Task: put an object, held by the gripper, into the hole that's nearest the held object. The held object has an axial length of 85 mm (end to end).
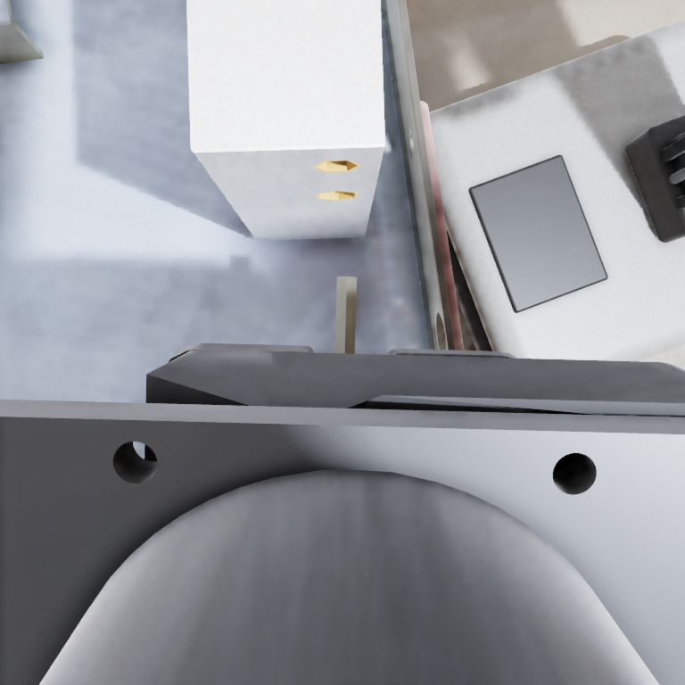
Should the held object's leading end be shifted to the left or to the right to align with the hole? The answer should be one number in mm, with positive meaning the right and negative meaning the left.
-1.7

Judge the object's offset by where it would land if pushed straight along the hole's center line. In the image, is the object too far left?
No

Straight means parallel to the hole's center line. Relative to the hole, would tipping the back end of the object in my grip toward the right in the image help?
Yes

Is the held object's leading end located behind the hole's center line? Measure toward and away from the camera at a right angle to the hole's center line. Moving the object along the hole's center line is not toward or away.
no

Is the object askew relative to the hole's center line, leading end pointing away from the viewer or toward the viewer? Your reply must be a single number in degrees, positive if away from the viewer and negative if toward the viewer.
-12

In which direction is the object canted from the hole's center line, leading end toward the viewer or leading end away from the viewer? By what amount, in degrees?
toward, 12°
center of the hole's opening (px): [337, 195]
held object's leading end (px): [346, 277]
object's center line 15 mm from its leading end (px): [344, 340]
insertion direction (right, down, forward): [-0.03, -1.00, 0.02]
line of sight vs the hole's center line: 76°
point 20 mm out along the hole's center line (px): [339, 279]
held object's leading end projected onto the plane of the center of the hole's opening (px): [344, 193]
